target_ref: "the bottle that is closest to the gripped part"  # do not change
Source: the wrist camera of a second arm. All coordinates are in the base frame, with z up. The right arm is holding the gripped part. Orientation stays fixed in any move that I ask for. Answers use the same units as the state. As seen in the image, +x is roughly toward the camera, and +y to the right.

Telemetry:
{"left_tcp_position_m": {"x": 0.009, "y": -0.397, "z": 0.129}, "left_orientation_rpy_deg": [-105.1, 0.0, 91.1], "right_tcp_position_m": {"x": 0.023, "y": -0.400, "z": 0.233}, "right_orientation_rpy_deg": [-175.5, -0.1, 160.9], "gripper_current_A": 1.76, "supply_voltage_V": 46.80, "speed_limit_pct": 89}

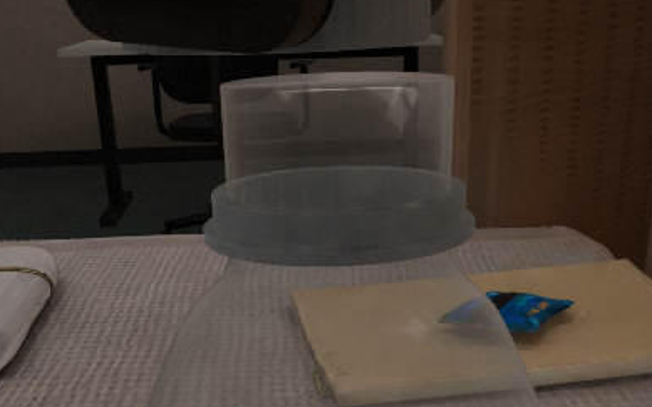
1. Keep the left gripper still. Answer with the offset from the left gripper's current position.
{"x": 0.000, "y": 0.000, "z": 0.000}
